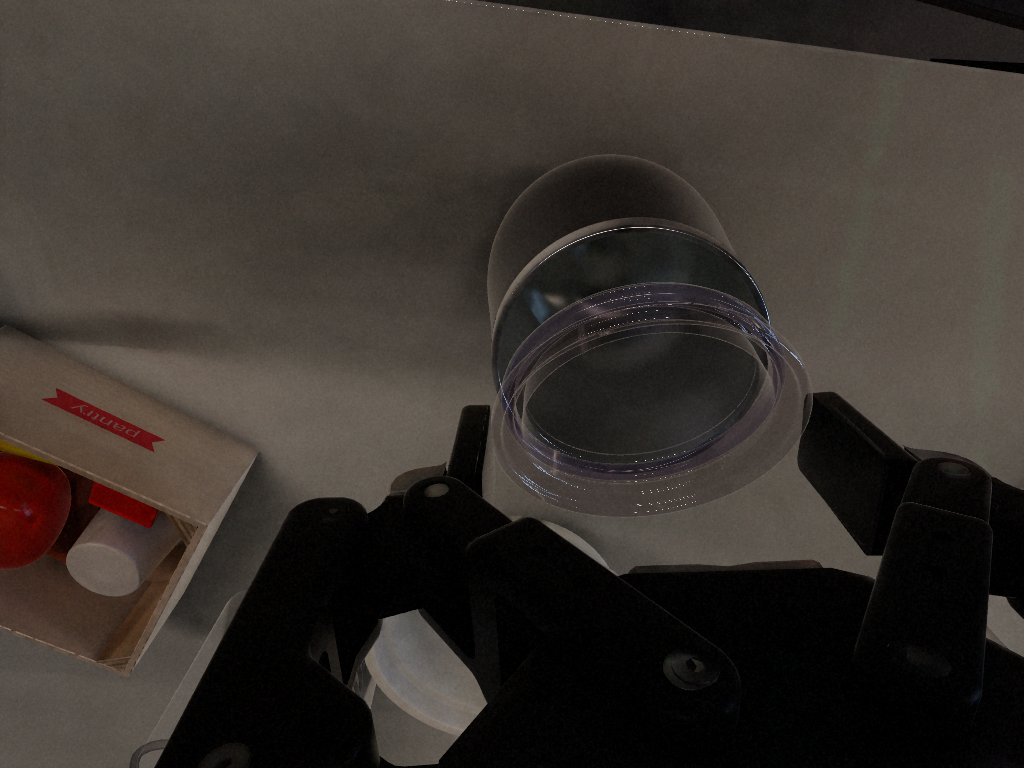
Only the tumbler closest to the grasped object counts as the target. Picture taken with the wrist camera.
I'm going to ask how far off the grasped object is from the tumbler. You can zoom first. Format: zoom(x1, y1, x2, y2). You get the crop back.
zoom(420, 180, 880, 640)
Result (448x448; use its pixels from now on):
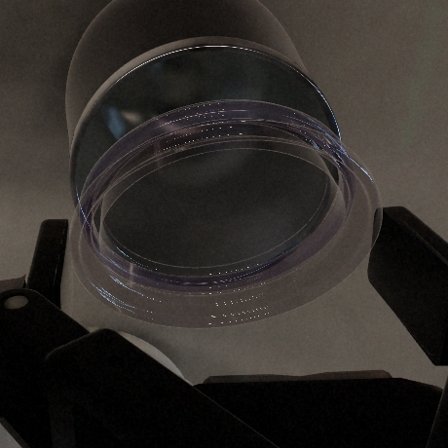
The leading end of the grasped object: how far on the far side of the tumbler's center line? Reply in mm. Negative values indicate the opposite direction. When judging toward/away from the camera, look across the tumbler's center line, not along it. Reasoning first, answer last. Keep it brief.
Leading end at (211, 199), tumbler at (204, 178)
Gap along the axis ≈ 12.4 mm
Pushed straight in, it lands at (205, 178)
Its miss has a component of 0.8 px further from the camera
Scale that way ≈ 3.04 px/mm
Offset = 0.8 / 3.04 = 0.3 mm
=> 0.3
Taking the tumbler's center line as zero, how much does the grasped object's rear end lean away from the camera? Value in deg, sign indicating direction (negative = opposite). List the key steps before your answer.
Leading end at (211, 199)
10 mm back along its center line: (217, 227)
If it were straight, that would be at (217, 218)
The difference has a component of 10.2 px further from the camera
At about 3.26 px/mm, that's 10.2 / 3.26 = 3.1 mm
Its rear end leans asin(3.1 / 10) = 18° that way, so its leading end points nearer to the camera
=> 18
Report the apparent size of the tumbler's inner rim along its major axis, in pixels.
260
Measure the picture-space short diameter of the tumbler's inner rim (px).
225
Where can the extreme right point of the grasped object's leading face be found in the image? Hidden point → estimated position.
(343, 168)
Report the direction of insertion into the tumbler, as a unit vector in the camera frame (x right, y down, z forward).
[0.03, -0.48, 0.88]
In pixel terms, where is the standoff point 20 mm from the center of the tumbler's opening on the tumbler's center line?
(214, 212)
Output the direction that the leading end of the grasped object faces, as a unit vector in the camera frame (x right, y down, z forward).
[-0.02, -0.73, 0.68]
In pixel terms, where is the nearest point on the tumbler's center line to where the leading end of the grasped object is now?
(210, 198)
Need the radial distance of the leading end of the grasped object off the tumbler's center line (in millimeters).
0.5
